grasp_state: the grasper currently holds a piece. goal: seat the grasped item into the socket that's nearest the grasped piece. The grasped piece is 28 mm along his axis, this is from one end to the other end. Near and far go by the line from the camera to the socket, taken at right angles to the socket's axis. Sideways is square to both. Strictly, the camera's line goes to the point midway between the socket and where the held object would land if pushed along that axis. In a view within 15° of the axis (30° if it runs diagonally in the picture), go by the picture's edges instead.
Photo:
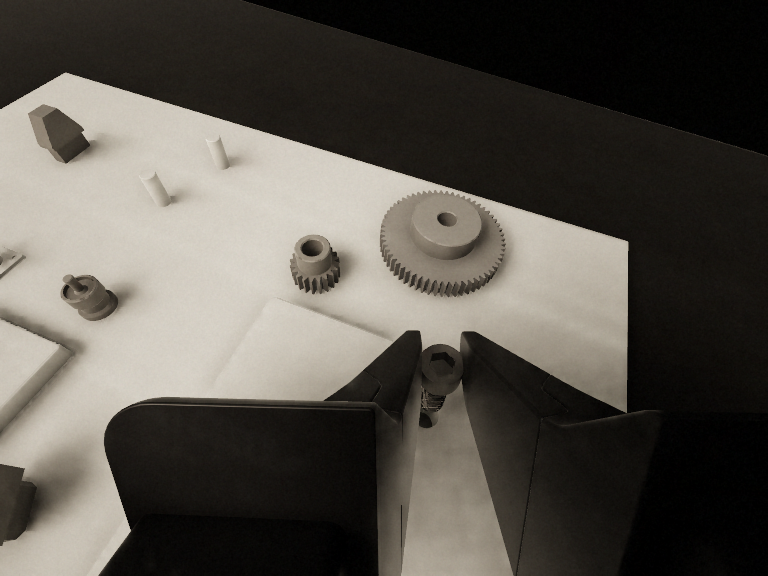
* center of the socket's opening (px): [425, 414]

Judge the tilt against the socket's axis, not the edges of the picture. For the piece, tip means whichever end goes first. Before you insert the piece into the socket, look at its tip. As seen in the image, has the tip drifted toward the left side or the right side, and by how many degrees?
The right side, 5 degrees
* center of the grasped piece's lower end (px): [431, 400]

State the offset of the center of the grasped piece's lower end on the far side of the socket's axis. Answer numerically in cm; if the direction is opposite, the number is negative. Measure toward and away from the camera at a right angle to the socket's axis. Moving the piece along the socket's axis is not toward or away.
0.23
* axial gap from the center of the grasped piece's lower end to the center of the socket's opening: 0.89 cm

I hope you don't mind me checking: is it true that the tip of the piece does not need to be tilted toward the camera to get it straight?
Yes

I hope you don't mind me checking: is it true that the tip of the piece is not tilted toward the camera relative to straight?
No
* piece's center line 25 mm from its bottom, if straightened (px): [445, 374]
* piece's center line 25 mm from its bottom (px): [440, 368]
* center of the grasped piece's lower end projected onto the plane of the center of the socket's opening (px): [427, 407]
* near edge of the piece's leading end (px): [425, 410]
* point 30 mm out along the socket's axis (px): [442, 387]
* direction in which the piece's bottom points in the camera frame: [-0.01, 0.61, 0.79]
